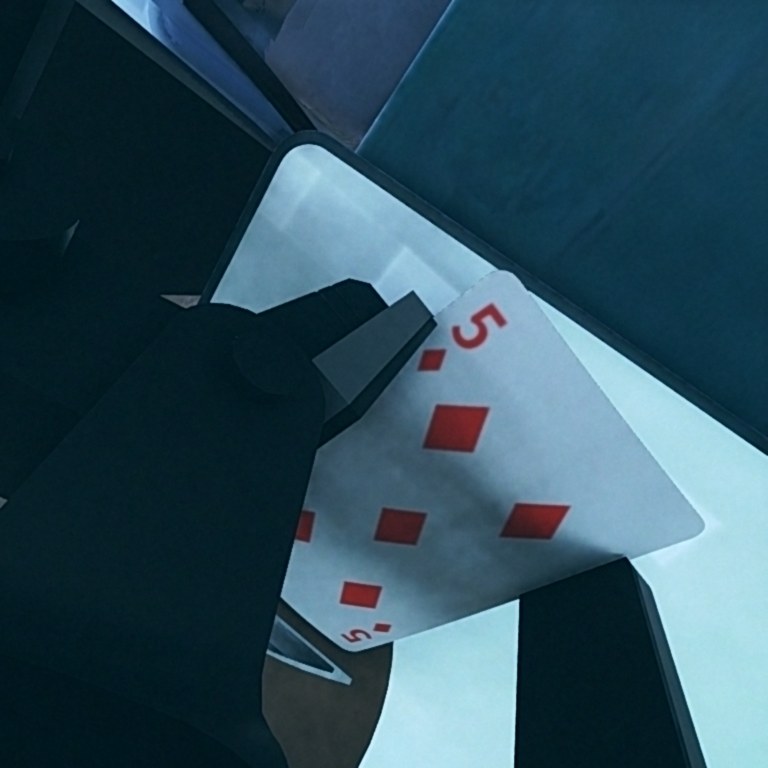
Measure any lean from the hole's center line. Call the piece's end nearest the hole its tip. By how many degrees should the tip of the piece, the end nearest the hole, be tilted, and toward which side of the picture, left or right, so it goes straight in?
16° to the right
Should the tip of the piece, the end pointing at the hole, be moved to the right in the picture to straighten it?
Yes
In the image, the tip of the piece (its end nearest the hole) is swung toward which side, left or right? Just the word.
left
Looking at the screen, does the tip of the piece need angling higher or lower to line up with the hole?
Higher
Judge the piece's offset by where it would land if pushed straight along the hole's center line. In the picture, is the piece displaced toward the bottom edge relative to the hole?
No
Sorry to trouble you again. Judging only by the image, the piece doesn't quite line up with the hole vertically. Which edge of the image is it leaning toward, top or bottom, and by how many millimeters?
Top, 4.5 mm
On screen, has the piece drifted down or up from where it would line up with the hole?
Up
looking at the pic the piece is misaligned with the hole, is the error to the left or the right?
to the right
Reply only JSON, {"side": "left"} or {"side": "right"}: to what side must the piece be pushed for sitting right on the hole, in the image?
{"side": "left"}
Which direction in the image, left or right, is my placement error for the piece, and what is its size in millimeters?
Right, 6.3 mm
